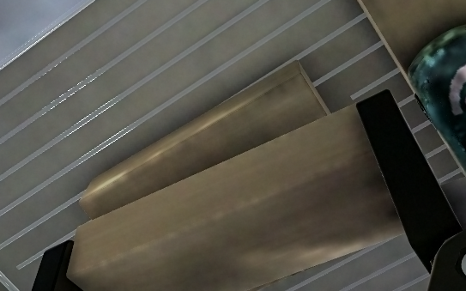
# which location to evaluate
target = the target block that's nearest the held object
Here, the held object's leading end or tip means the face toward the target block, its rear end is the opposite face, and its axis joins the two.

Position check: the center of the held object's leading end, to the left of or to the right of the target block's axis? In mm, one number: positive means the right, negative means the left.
8.4
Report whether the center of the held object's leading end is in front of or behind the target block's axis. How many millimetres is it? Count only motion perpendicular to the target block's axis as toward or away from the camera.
in front, 7.4 mm
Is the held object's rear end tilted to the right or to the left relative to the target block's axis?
right
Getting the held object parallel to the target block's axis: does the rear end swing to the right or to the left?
left
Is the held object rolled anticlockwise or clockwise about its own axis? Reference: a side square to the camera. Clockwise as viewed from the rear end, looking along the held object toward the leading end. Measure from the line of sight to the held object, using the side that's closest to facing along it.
anticlockwise
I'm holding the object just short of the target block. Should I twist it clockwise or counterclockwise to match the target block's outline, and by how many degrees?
Counterclockwise, 2 degrees.
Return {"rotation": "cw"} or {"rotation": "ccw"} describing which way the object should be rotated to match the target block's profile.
{"rotation": "ccw"}
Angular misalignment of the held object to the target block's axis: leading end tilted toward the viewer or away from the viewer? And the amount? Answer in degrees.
toward, 16°
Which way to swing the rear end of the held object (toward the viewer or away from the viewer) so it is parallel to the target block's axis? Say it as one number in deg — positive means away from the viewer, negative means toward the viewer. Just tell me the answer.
-16
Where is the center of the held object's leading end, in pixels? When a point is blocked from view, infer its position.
[237, 201]
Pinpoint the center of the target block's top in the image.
[207, 174]
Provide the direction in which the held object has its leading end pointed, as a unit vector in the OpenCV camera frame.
[-0.01, -0.57, 0.82]
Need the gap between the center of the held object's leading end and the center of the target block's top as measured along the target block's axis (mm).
25.1 mm
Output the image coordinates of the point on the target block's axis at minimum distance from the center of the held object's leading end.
[198, 224]
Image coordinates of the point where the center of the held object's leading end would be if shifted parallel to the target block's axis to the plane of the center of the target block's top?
[239, 154]
